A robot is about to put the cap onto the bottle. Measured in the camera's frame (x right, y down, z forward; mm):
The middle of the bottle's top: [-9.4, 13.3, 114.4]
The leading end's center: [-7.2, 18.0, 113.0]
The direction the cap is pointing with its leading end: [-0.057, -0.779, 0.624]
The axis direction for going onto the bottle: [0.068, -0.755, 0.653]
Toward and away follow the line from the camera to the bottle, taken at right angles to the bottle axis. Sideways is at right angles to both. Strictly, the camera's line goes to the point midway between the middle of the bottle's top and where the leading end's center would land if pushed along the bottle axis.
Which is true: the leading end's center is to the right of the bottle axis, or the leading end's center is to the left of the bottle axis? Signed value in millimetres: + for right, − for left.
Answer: 2.7
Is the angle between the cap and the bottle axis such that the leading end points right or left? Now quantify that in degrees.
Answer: Left, 7 degrees
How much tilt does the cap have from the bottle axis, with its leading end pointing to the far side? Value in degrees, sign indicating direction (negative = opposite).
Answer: -1
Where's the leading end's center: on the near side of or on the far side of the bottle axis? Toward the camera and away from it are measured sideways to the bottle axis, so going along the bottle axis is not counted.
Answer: Far side
